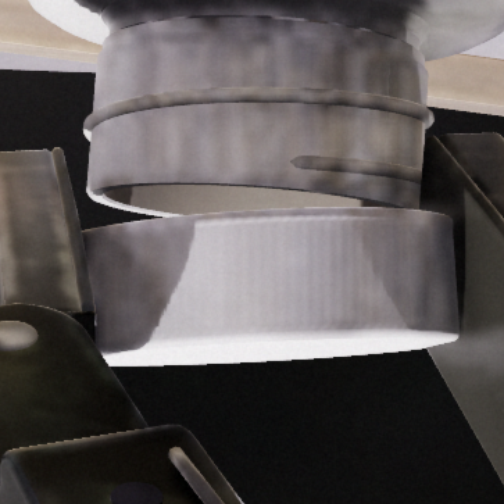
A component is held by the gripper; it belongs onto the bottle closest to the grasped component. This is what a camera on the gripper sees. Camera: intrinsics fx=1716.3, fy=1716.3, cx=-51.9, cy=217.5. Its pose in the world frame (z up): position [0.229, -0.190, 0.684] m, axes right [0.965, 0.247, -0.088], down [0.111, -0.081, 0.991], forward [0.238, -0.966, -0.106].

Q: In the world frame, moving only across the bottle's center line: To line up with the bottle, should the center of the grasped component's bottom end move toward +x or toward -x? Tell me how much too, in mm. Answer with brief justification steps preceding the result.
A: Move to the right ≈ 0.3 mm, along [0.92, 0.40, 0.00]
Move further from the camera ≈ 12.9 mm, along [0.40, -0.92, 0.00]
x: 0.3 × 0.92 + 12.9 × 0.4 = 5.4 mm
Final answer: +x, 5.4 mm

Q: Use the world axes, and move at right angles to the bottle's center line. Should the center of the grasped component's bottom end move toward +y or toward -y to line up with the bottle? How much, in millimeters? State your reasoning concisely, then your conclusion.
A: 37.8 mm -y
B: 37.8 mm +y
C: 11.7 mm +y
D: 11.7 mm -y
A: Move to the right ≈ 0.3 mm, along [0.92, 0.40, 0.00]
Move further from the camera ≈ 12.9 mm, along [0.40, -0.92, 0.00]
y: 0.3 × 0.4 + 12.9 × -0.92 = -11.7 mm
Final answer: D

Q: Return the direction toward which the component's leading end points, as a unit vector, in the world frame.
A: [-0.12, -0.06, -0.99]

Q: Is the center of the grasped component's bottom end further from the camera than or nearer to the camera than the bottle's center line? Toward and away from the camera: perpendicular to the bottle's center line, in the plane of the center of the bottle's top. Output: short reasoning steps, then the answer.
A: Leading end at (245, 236), bottle at (250, 207)
Gap along the axis ≈ 4.6 mm
Pushed straight on, it lands at (248, 190)
Its miss has a component of 16.3 px nearer to the camera
Scale that way ≈ 1.27 px/mm
Offset = 16.3 / 1.27 = 12.8 mm
Final answer: Nearer

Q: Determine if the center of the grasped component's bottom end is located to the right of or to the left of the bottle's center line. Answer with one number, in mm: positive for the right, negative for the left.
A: -0.3

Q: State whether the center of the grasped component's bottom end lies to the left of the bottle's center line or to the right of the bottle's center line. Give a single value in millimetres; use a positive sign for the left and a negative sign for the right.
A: 0.3

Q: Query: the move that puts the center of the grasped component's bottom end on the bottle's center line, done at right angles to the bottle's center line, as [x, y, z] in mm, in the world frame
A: [5.5, -11.7, 0.0]
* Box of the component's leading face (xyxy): [42, 206, 456, 260]
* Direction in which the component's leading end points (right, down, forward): [-0.04, -0.99, 0.14]
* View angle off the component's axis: 83 degrees
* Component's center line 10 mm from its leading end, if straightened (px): (238, 338)
